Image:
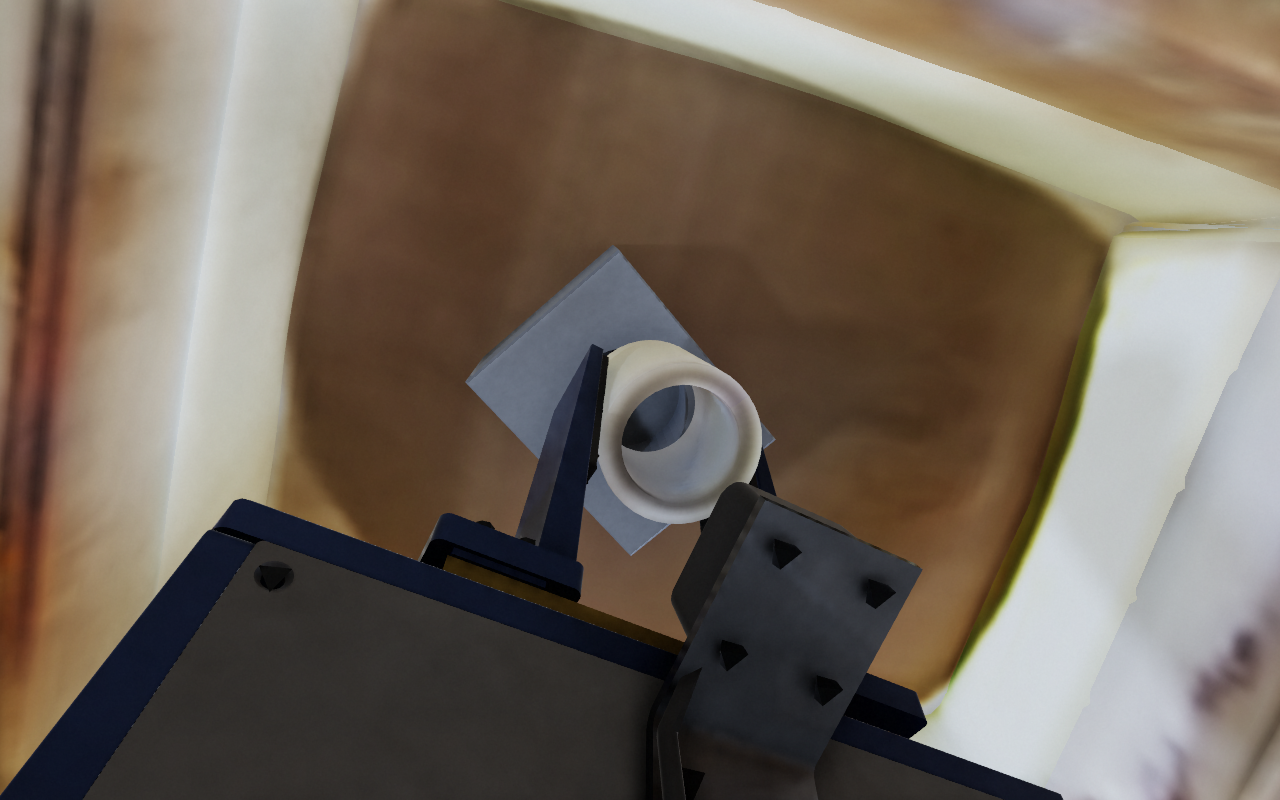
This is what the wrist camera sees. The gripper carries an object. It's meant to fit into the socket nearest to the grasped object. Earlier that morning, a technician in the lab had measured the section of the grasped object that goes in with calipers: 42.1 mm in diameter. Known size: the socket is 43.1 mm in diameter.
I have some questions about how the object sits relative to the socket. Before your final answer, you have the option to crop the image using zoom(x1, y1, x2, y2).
zoom(520, 300, 800, 580)
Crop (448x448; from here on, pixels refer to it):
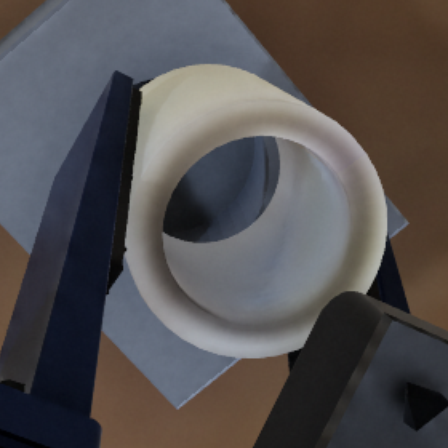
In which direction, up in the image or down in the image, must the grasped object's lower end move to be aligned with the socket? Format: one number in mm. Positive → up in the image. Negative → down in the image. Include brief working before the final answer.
Leading end at (205, 168), socket at (171, 173)
Gap along the axis ≈ 22.4 mm
Pushed straight in, it lands at (196, 142)
Its miss has a component of 31.0 px up in the image
Scale that way ≈ 4.42 px/mm
Offset = 31.0 / 4.42 = 7.0 mm
Answer: -7.0
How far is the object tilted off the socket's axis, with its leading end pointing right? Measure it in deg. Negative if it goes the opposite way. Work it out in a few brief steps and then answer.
Leading end at (205, 168)
30 mm back along its center line: (237, 205)
If it were straight, that would be at (221, 213)
The difference has a component of 16.0 px right
At about 5.75 px/mm, that's 16.0 / 5.75 = 2.8 mm
Its rear end leans asin(2.8 / 30) = 5° that way, so its leading end points left
Answer: -5
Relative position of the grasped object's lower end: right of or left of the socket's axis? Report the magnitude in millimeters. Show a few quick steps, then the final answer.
Leading end at (205, 168), socket at (171, 173)
Gap along the axis ≈ 22.4 mm
Pushed straight in, it lands at (196, 142)
Its miss has a component of 24.3 px right
Scale that way ≈ 4.55 px/mm
Offset = 24.3 / 4.55 = 5.3 mm
Answer: right, 5.3 mm
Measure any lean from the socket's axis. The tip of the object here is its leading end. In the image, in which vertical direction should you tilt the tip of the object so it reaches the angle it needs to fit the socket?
Up
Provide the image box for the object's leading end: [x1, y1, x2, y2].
[100, 64, 307, 269]
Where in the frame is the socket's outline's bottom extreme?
(172, 266)
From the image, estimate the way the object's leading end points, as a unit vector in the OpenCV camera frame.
[-0.17, -0.20, 0.96]
